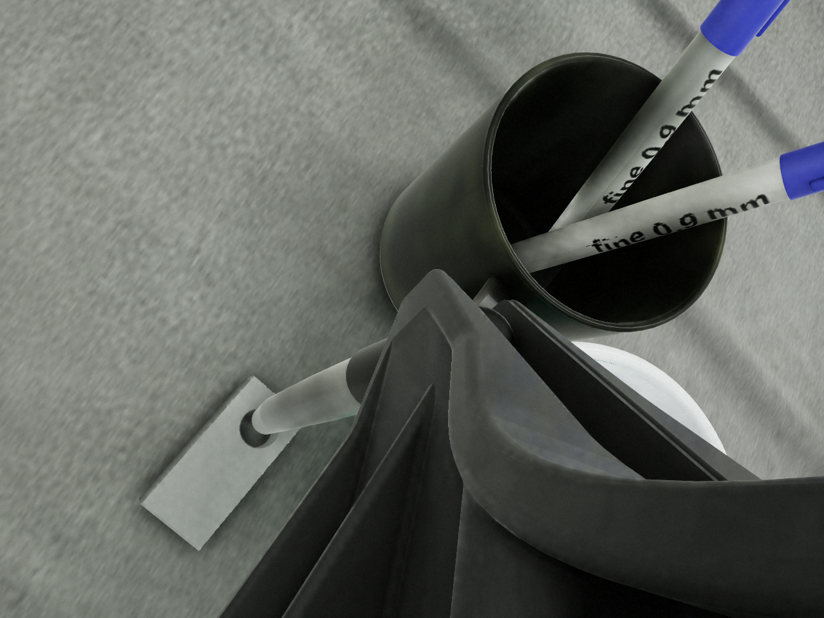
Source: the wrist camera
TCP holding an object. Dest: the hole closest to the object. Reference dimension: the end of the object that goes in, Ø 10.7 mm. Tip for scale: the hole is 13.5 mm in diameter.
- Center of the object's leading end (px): (264, 420)
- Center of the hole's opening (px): (259, 428)
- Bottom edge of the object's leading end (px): (264, 434)
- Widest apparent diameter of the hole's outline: 40 px
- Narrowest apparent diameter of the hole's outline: 39 px
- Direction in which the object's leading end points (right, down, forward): [-0.40, 0.25, 0.88]
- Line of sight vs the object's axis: 14 degrees
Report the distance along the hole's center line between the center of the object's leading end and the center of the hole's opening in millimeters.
Unclear when looking along the axis: about 0 to 15 mm. A look from the side would help.
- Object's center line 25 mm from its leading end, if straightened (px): (279, 419)
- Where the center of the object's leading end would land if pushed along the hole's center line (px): (263, 421)
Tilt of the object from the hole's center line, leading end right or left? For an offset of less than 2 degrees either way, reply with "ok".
Left
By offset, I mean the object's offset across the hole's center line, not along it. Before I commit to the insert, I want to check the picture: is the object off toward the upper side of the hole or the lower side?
It's off toward the upper side in the picture.
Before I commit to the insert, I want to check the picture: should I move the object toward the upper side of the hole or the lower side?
Move it toward the lower side in the picture.
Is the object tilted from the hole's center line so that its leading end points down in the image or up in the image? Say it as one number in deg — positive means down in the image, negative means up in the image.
6
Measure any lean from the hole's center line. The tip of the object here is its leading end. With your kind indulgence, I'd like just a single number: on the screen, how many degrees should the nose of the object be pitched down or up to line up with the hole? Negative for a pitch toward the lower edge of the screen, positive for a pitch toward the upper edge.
+6°
